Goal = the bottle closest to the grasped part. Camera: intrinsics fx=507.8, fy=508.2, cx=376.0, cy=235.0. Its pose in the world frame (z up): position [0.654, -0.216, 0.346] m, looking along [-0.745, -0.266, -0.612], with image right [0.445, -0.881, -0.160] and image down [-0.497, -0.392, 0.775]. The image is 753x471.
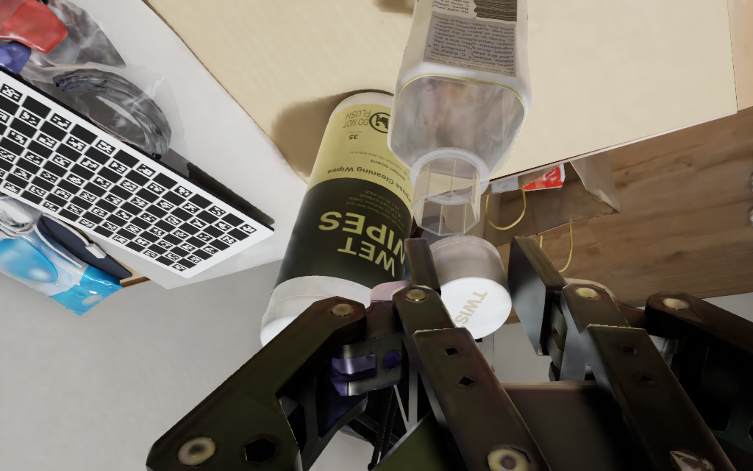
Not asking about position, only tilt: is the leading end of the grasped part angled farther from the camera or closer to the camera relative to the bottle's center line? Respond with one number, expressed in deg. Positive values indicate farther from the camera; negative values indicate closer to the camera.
17
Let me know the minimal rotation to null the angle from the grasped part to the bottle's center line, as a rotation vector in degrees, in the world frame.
[-2, -20, 0]
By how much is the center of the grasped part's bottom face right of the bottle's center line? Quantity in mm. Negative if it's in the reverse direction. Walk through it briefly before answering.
Leading end at (457, 270), bottle at (445, 215)
Gap along the axis ≈ 23.1 mm
Pushed straight on, it lands at (460, 222)
Its miss has a component of 16.0 px right
Scale that way ≈ 2.58 px/mm
Offset = 16.0 / 2.58 = 6.2 mm
=> 6.2
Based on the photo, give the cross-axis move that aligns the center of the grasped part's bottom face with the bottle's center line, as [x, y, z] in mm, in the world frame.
[-0.2, 7.0, 0.0]
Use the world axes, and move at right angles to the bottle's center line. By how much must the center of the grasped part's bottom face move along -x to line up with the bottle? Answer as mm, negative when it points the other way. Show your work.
Move right ≈ -6.2 mm, along [0.50, -0.86, 0.00]
Move farther from the camera ≈ -3.3 mm, along [-0.86, -0.50, 0.00]
x: -6.2 × 0.5 + -3.3 × -0.86 = -0.3 mm
=> 0.3
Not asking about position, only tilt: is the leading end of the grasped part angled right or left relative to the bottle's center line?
left
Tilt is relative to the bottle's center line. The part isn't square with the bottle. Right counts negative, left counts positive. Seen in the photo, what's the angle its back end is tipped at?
-12°
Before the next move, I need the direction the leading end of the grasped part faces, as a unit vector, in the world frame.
[-0.34, 0.04, -0.94]
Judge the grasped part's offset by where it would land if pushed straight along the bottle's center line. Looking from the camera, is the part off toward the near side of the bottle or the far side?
Far side
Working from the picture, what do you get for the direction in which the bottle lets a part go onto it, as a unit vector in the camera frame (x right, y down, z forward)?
[0.16, -0.77, 0.61]
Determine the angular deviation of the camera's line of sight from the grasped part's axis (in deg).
40
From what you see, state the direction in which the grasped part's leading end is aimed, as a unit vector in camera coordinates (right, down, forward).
[-0.04, -0.57, 0.82]
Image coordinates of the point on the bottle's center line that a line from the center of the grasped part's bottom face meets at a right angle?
(440, 263)
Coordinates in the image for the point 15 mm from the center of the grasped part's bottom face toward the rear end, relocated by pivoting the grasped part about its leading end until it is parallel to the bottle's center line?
(454, 305)
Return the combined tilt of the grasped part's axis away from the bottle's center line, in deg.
20
